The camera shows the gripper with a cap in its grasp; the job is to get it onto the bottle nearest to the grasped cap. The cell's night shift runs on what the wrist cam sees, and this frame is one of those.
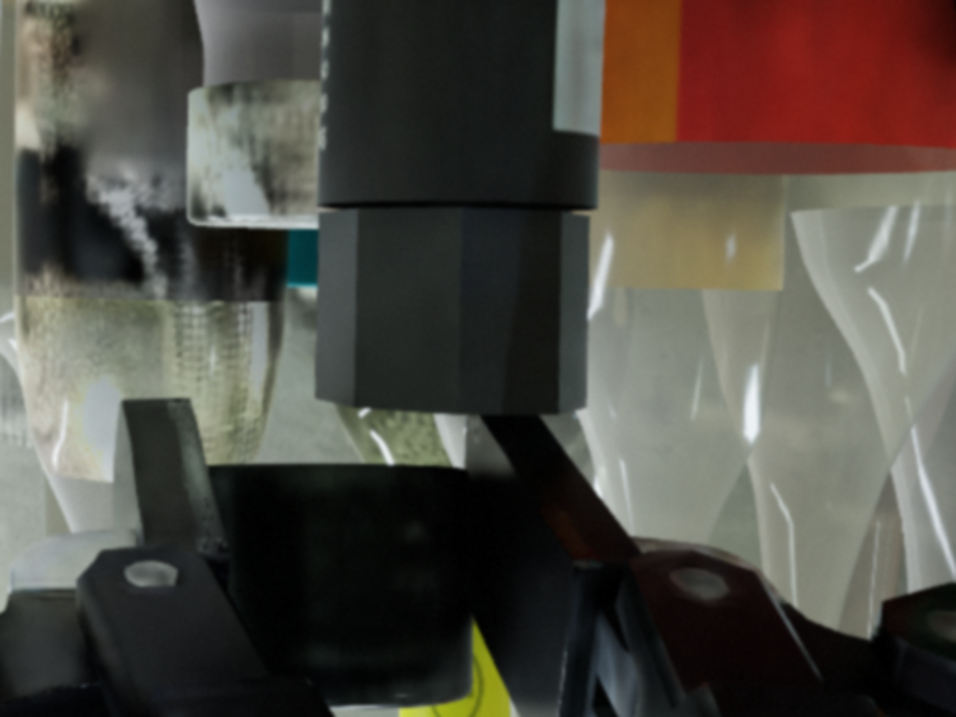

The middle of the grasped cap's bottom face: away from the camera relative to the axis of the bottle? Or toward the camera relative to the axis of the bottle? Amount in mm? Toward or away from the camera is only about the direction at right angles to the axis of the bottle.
Can't tell exactly from this view: somewhere between 5.0 mm toward and 5.0 mm away. A closer look or another angle would help.
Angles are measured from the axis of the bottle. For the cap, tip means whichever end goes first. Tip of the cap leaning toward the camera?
No
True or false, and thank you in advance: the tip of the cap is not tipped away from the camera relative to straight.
False
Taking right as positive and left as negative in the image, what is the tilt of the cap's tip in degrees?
-3°
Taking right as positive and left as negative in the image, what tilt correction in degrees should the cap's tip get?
3°
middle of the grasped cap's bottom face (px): (315,468)
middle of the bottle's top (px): (448,403)
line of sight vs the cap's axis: 88 deg
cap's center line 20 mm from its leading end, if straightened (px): (312,648)
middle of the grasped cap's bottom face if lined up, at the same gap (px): (446,475)
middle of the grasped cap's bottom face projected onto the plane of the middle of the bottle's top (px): (316,397)
